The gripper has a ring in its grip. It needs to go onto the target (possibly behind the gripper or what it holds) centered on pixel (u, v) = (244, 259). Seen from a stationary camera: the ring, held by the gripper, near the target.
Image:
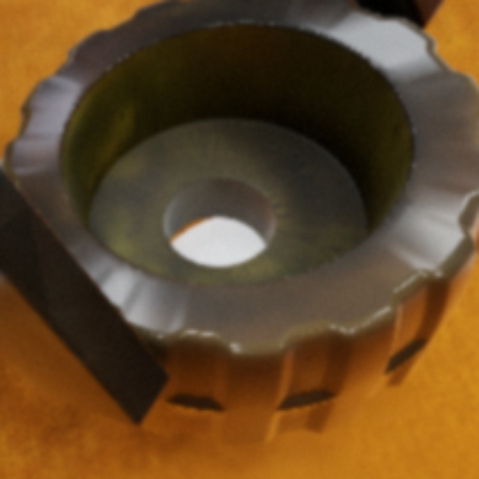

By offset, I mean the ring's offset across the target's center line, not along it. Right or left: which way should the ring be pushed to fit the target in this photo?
It should be pushed to the right.

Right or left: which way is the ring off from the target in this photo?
It's off to the left.

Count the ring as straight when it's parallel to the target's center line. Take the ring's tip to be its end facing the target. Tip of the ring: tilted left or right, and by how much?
Left by 4°

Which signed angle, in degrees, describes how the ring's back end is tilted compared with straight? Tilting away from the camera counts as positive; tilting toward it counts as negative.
-3°

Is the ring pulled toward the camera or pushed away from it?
pulled

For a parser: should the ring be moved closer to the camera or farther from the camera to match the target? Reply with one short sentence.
It should be moved farther from the camera.

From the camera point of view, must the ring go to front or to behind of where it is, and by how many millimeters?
To behind, 4.1 mm
